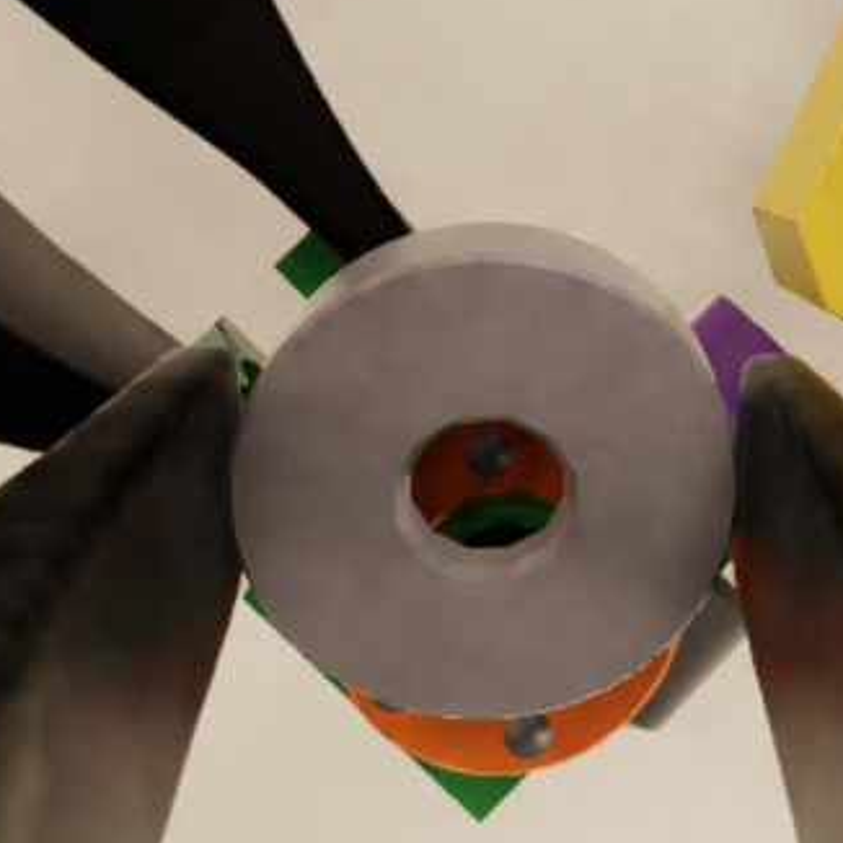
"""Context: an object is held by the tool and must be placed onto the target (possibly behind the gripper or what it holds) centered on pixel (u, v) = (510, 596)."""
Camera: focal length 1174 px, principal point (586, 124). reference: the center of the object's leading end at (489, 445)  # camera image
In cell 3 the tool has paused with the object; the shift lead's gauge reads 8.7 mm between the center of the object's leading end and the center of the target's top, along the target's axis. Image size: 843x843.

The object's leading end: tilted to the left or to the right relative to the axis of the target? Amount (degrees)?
7 degrees right
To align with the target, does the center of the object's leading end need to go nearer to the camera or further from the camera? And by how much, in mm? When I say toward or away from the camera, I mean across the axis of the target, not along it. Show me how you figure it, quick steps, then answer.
Leading end at (489, 445), target at (510, 596)
Gap along the axis ≈ 8.7 mm
Pushed straight on, it lands at (485, 424)
Its miss has a component of 173.8 px nearer to the camera
Scale that way ≈ 9.24 px/mm
Offset = 173.8 / 9.24 = 18.8 mm
Final answer: 18.8 mm further
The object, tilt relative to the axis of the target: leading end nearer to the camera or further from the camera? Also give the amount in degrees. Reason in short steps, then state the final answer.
Leading end at (489, 445)
10 mm back along its center line: (486, 497)
If it were straight, that would be at (495, 474)
The difference has a component of 21.8 px further from the camera
At about 10.84 px/mm, that's 21.8 / 10.84 = 2.0 mm
Its back end leans asin(2.0 / 10) = 12° that way, so its leading end points nearer to the camera
Final answer: 12 degrees nearer
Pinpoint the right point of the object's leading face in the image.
(720, 406)
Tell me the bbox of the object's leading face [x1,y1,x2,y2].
[252, 222, 721, 651]
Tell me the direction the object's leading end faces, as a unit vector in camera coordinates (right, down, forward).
[-0.06, -0.21, 0.98]
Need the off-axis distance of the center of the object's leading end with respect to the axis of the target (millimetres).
18.8
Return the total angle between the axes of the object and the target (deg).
13
